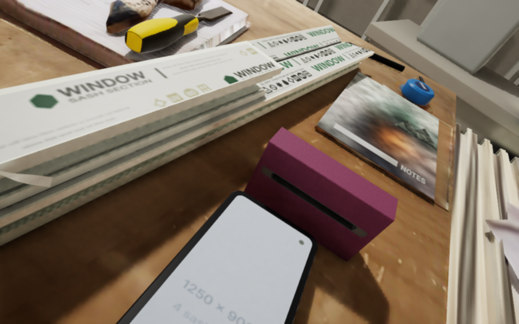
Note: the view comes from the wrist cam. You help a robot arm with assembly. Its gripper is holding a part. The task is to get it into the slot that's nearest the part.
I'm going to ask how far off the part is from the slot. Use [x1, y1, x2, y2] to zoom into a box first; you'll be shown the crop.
[170, 84, 410, 324]
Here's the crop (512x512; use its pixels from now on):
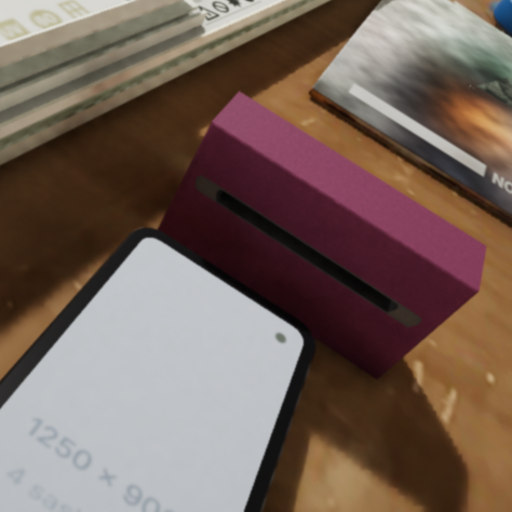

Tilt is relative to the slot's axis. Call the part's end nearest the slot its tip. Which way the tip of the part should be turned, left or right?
It should be turned to the right.

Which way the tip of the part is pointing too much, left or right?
It points too much to the left.

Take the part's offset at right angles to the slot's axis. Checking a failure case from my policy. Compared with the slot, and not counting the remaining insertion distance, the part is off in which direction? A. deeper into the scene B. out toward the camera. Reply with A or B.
A

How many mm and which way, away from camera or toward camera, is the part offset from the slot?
14.7 mm away from the camera.

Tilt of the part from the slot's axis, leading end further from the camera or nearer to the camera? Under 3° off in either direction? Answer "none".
further

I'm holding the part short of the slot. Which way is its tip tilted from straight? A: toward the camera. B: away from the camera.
B
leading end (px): (228, 278)
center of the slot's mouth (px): (304, 250)
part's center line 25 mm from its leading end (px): (205, 317)
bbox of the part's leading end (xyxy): [154, 227, 305, 329]
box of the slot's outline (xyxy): [213, 188, 400, 314]
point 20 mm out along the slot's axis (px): (287, 282)
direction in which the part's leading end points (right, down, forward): [0.37, -0.43, 0.82]
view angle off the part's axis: 41°
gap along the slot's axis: 2.07 cm
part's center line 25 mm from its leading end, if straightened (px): (201, 321)
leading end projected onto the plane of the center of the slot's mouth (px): (247, 247)
